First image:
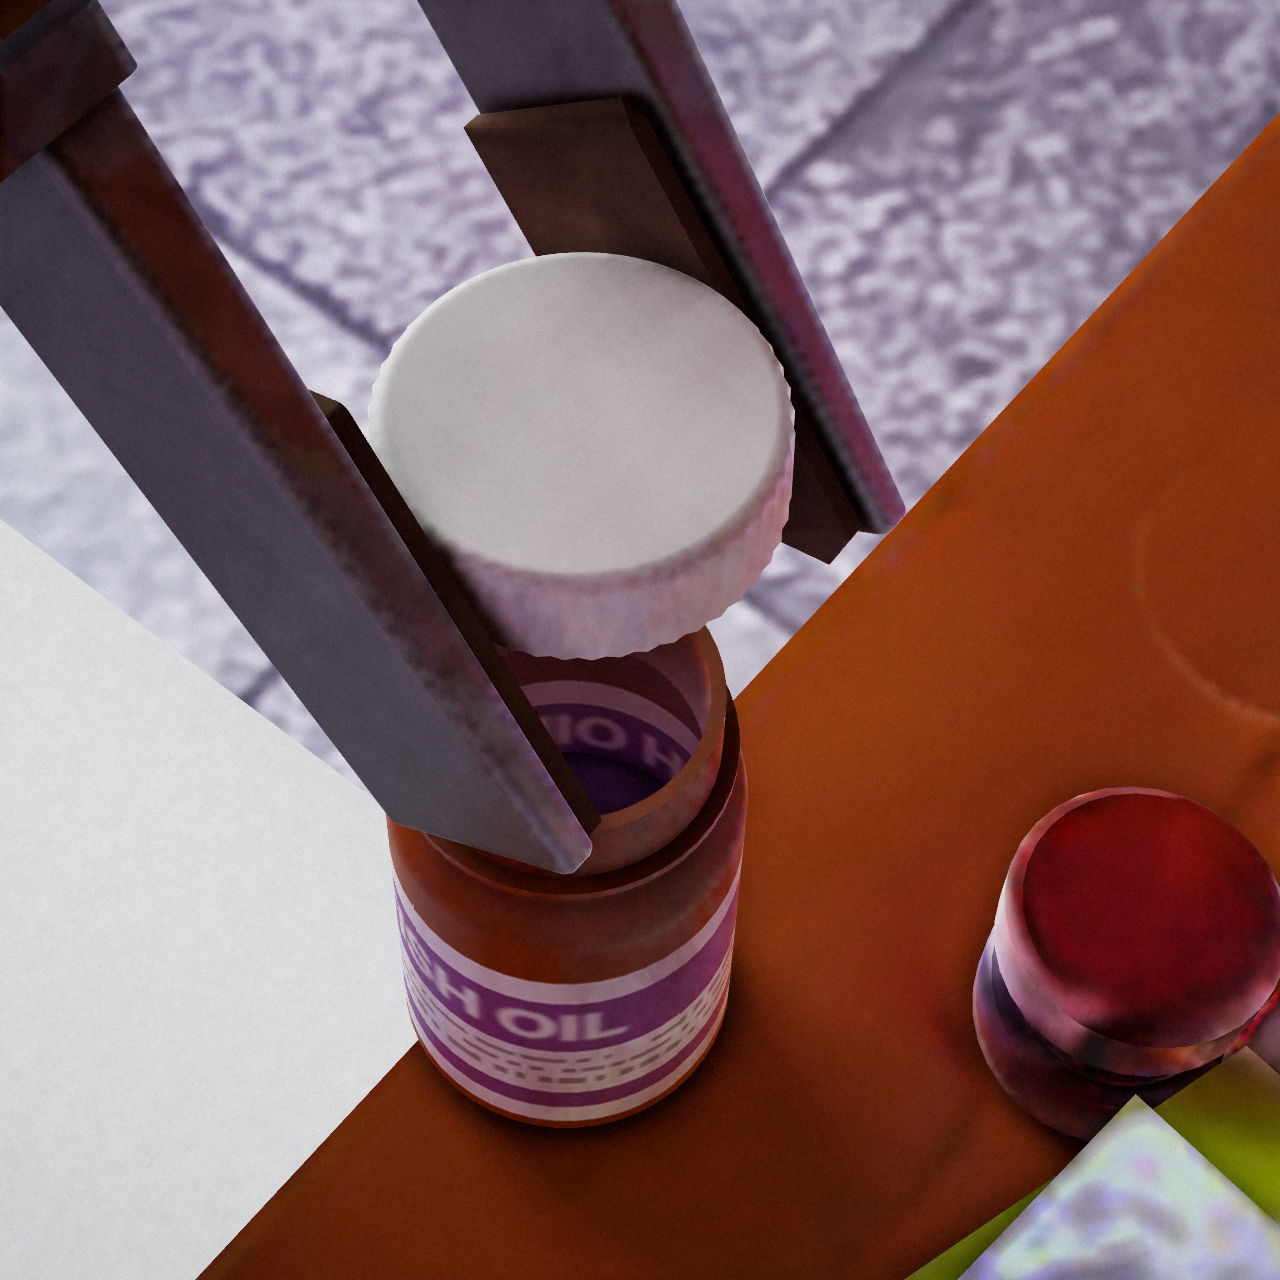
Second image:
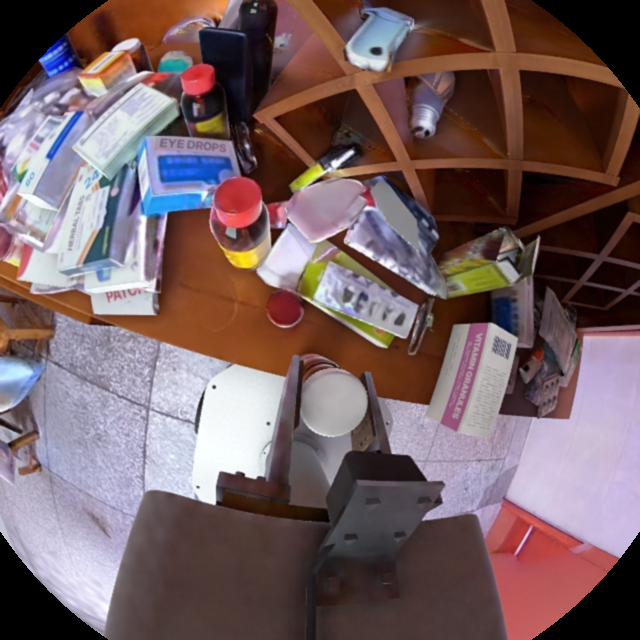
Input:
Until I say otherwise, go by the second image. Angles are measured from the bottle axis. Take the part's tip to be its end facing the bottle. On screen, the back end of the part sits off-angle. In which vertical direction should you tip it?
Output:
Up
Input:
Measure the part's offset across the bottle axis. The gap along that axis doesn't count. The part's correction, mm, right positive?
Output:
4 mm
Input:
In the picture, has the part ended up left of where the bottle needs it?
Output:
Yes
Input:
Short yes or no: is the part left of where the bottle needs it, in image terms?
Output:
Yes
